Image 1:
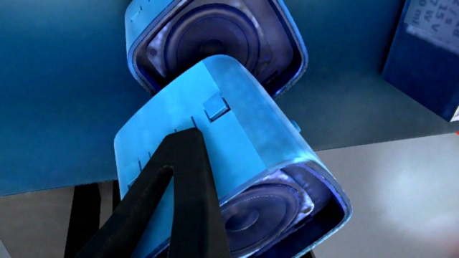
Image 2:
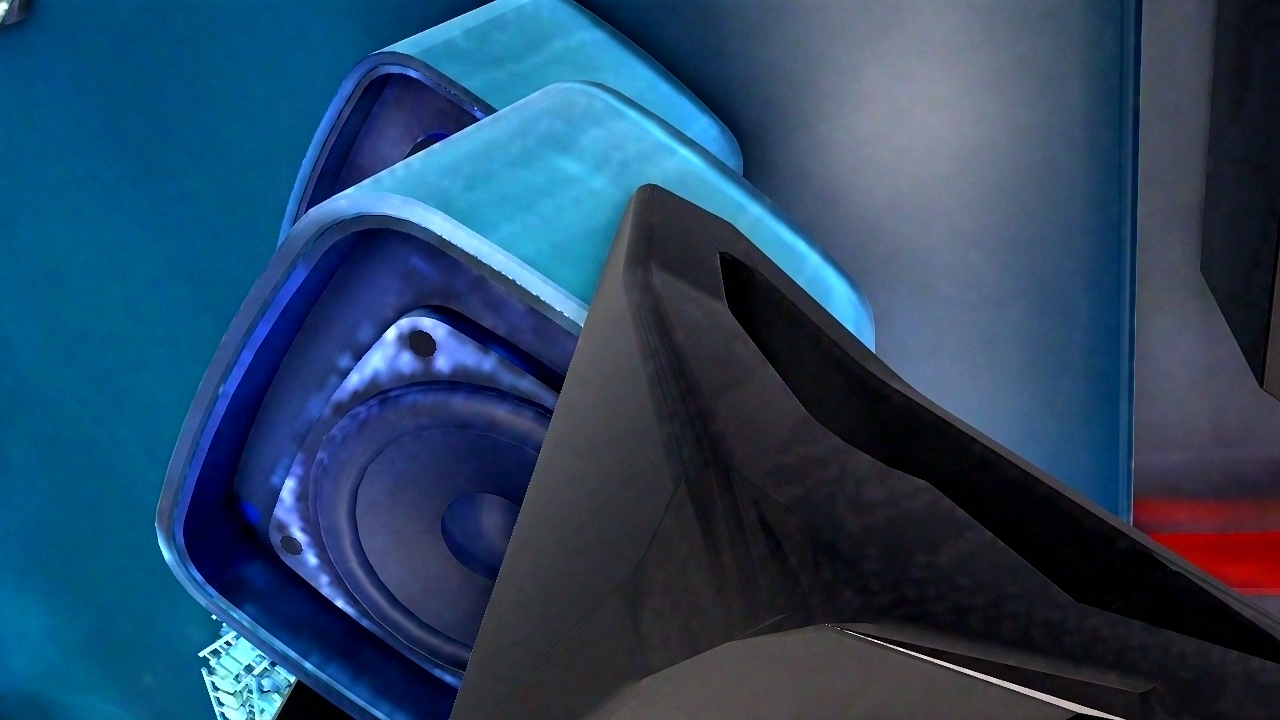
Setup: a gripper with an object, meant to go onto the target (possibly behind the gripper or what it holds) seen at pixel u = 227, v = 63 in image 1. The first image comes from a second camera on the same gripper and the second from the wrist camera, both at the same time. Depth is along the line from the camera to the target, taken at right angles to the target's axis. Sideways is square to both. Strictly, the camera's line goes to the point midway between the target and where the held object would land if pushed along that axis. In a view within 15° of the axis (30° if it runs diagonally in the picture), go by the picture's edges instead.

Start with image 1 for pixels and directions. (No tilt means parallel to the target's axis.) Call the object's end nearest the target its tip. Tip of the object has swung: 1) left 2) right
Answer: 1

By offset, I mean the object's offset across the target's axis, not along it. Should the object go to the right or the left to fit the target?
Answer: It should go to the right.

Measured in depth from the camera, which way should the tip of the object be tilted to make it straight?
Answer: Away from the camera

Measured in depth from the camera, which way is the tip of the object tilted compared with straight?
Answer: Toward the camera

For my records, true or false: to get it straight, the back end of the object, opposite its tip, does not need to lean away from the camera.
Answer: True

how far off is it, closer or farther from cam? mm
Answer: farther, 26.6 mm

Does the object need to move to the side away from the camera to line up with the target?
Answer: No
